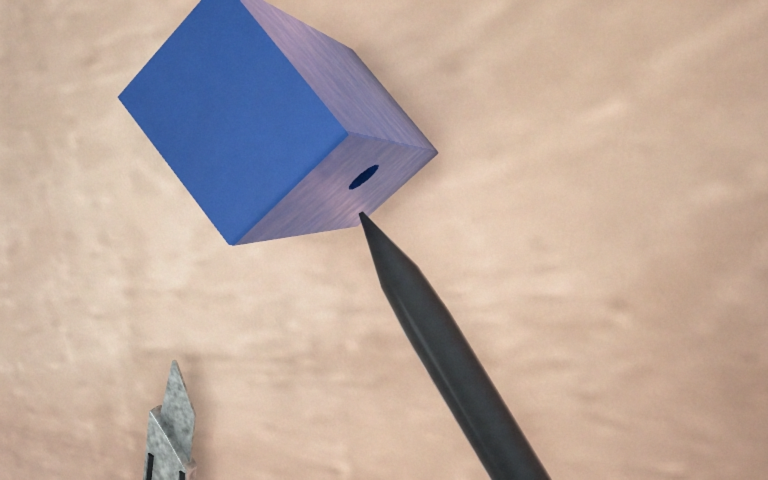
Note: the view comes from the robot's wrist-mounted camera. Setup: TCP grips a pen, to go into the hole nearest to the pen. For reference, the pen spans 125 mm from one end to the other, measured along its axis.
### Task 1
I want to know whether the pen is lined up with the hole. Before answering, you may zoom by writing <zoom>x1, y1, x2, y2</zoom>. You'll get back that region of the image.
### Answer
<zoom>270, 80, 520, 330</zoom>
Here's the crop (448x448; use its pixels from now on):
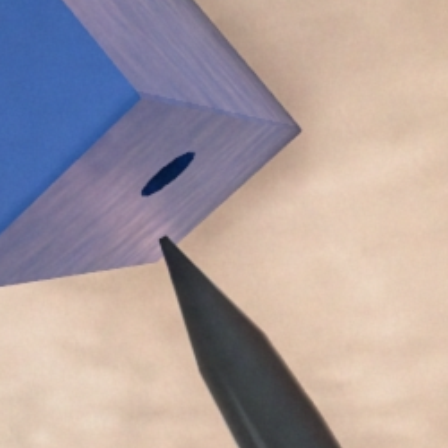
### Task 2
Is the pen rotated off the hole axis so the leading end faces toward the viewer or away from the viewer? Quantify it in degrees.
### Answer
away, 1°
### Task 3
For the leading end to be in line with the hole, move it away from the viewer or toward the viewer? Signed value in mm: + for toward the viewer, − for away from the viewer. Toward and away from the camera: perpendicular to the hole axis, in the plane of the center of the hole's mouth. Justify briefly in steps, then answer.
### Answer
Leading end at [162, 238], hole at [168, 174]
Gap along the axis ≈ 5.9 mm
Pushed straight in, it lands at [128, 195]
Its miss has a component of 8.8 px toward the viewer
Scale that way ≈ 2.29 px/mm
Offset = 8.8 / 2.29 = 3.8 mm
Answer: -3.8
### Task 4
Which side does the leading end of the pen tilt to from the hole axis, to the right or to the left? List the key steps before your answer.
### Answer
Leading end at [162, 238]
20 mm back along its center line: [262, 403]
If it were straight, that would be at [283, 389]
The difference has a component of 25.7 px to the left
At about 9.88 px/mm, that's 25.7 / 9.88 = 2.6 mm
Its rear end leans asin(2.6 / 20) = 7° that way, so its leading end points to the right
Answer: right
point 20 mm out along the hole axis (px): [284, 318]
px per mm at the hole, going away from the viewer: 2.2
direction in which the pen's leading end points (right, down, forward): [-0.51, -0.85, 0.16]
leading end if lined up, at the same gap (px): [201, 215]
